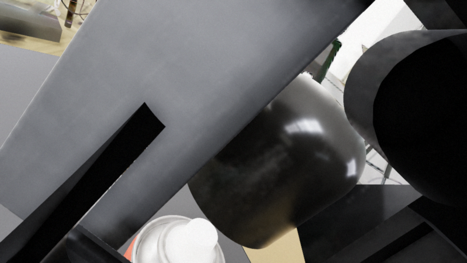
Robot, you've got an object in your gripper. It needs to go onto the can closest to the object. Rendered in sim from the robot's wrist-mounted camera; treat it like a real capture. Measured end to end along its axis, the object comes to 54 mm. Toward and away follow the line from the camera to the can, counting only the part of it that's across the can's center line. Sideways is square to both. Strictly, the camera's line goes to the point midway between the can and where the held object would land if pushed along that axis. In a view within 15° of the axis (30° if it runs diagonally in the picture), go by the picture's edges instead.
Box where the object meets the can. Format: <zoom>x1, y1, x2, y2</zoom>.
<zoom>110, 13, 360, 263</zoom>
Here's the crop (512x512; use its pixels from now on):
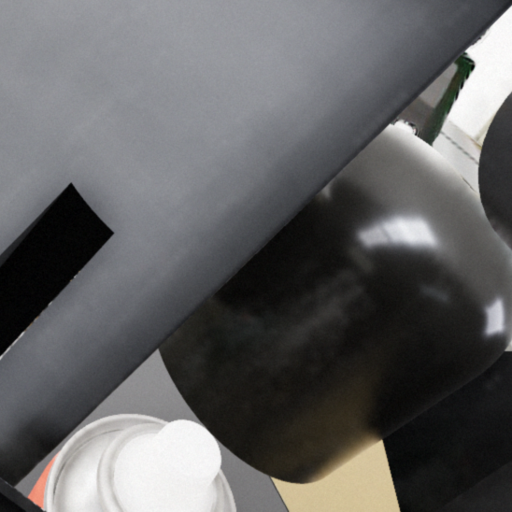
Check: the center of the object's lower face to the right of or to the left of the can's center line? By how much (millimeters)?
1.5 mm left
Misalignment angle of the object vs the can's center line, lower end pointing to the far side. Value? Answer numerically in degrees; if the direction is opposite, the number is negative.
-6
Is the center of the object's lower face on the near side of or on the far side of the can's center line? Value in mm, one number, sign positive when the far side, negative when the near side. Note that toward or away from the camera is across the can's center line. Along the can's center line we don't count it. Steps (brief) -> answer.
Lower end at (253, 359), can at (191, 448)
Gap along the axis ≈ 30.2 mm
Pushed straight on, it lands at (187, 443)
Its miss has a component of 0.8 px to the far side
Scale that way ≈ 3.37 px/mm
Offset = 0.8 / 3.37 = 0.2 mm
Answer: 0.2
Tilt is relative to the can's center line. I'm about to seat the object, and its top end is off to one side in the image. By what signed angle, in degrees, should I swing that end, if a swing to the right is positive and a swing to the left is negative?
-11°
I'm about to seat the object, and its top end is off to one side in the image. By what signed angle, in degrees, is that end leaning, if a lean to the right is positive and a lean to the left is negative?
11°
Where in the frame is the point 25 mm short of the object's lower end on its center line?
(343, 285)
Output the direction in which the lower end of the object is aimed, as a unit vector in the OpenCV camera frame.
[-0.67, 0.63, 0.38]
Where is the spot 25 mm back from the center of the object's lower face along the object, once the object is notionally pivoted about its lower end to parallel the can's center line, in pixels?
(321, 272)
